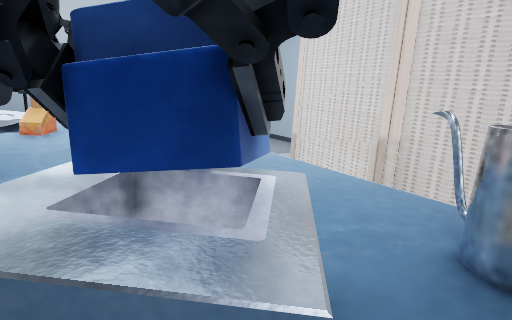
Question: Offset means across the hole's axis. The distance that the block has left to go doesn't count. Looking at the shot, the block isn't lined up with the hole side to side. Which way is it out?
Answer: Right

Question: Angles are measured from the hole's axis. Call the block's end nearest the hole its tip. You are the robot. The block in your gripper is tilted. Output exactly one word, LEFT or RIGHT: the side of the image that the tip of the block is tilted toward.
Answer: RIGHT

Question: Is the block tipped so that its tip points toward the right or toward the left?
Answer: Its tip points toward the right.

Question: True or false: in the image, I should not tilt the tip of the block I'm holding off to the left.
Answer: False

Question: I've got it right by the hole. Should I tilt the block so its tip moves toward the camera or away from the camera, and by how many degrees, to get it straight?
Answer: Tip away from the camera, 8°

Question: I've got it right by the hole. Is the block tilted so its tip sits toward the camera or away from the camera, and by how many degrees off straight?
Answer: Tip toward the camera, 8°

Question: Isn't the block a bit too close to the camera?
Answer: No

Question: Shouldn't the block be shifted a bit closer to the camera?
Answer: Yes

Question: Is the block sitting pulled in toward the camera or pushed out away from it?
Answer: Pushed out away from the camera, 12.5 mm.
